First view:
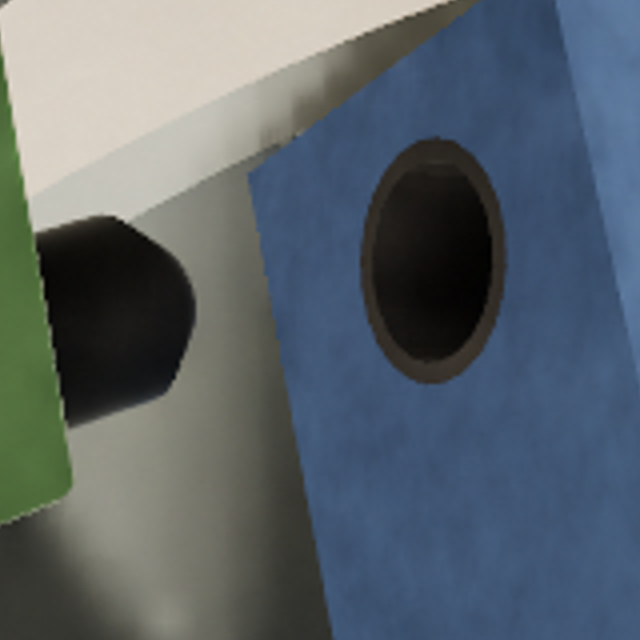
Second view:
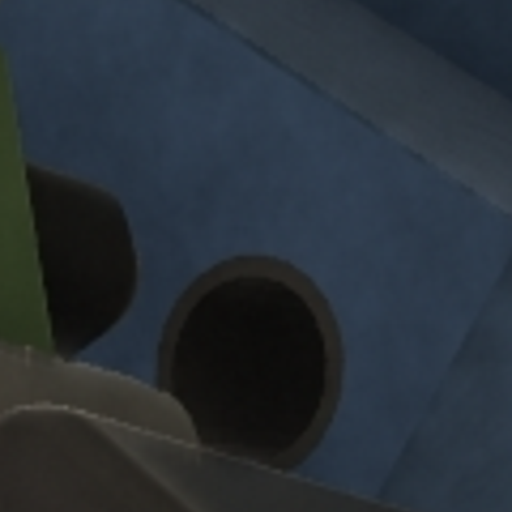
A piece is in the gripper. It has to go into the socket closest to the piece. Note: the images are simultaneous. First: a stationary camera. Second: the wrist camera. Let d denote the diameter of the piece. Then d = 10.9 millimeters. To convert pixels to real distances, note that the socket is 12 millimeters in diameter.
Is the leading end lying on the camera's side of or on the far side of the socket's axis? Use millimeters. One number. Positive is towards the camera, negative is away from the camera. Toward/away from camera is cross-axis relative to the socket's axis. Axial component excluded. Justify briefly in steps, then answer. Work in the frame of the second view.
The second view: leading end at (107, 284), socket at (247, 369)
The first view: leading end at (163, 295), socket at (430, 261)
Let g be the gap along the axis, d the offset away from the second view's camera, and s the offset downward in the second view
s ≈ -4.1 mm
In the second view it looks 8.8 mm out along the axis: 0.58 g + 0.81 d + 0.01 s = 8.8
In the first view it looks 15.2 mm out along the axis: 0.81 g - 0.43 d - 0.41 s = 15.2
Solving: g = 16.3 mm, d = -0.8 mm
Answer: +0.8

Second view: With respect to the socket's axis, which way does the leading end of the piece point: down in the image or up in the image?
Down

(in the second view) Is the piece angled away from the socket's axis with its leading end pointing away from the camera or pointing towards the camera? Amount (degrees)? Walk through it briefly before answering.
If it were straight, the piece would be seen about 39° from end-on
It's seen about 54° from end-on
Its rear end leans 54 - 39 = 15° away from the camera, so its leading end points towards the camera
Answer: 15° towards
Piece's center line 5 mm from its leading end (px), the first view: (92, 317)
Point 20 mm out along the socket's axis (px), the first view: (138, 252)
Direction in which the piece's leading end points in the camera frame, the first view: [0.73, -0.29, 0.62]
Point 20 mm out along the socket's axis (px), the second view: (48, 346)
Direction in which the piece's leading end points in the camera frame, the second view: [0.80, 0.26, 0.55]
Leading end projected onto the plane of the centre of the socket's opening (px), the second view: (266, 307)
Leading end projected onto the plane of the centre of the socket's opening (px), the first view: (396, 299)

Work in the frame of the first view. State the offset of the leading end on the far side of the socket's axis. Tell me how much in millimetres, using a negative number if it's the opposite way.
+3.4

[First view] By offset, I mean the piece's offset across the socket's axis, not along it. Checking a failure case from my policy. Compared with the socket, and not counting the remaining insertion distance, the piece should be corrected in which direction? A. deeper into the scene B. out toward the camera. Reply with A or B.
B
